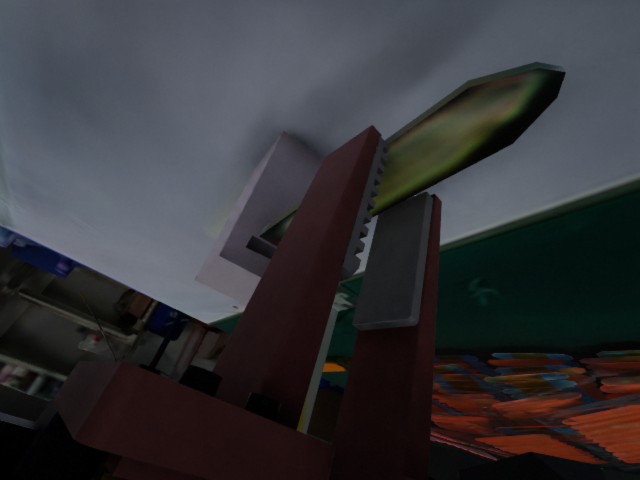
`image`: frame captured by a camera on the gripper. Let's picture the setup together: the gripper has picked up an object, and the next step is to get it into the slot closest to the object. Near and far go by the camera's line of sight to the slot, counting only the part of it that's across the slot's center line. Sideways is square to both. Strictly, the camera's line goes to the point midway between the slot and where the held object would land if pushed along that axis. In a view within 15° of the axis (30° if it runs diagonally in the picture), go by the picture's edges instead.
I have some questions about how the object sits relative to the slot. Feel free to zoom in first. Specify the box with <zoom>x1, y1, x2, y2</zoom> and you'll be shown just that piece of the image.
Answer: <zoom>210, 100, 430, 320</zoom>
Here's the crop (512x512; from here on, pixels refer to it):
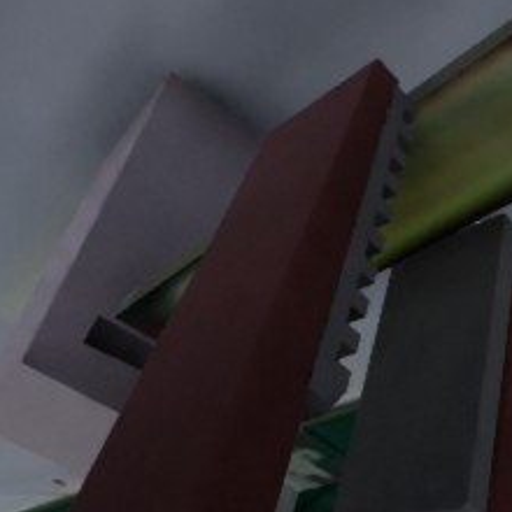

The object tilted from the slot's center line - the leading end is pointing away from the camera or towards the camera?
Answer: towards
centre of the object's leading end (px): (160, 336)
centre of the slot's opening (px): (139, 356)
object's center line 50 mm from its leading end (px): (398, 186)
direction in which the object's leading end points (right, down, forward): [-0.68, 0.39, 0.62]

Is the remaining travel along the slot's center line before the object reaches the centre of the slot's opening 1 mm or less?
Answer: no
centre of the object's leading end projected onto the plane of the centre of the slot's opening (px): (139, 352)
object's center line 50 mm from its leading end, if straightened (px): (349, 195)
